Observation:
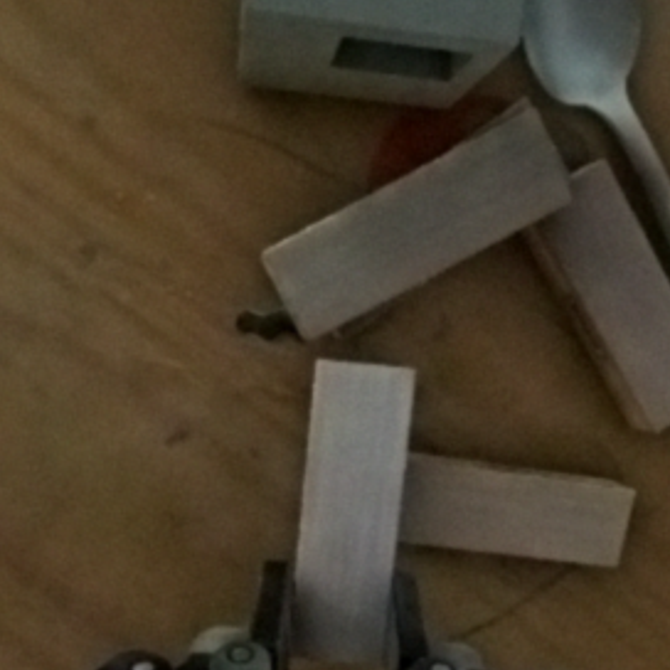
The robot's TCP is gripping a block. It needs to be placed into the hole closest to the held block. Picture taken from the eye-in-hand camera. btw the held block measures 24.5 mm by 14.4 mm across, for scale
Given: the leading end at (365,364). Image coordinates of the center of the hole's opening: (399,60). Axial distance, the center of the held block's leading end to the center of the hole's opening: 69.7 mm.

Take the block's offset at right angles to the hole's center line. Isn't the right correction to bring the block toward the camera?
Yes

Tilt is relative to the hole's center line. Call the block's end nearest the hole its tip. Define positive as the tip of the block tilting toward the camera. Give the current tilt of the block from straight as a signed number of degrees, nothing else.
-4.3

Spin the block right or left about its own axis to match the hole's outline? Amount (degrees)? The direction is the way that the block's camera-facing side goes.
8.8° right

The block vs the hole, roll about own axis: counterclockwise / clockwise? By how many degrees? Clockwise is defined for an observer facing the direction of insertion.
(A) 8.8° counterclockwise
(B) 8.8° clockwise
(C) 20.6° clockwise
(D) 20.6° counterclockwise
A

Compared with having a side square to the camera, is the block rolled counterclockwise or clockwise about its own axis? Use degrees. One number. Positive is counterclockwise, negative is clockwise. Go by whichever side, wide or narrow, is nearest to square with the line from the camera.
-2.5

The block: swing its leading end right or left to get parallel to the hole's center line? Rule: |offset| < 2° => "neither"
neither

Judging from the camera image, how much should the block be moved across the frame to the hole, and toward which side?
2.0 mm toward the right

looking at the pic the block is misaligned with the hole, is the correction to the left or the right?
to the right
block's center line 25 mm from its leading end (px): (354,462)
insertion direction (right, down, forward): [0.07, -0.98, -0.19]
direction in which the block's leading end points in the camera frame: [0.10, -0.99, -0.12]
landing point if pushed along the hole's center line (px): (390,64)
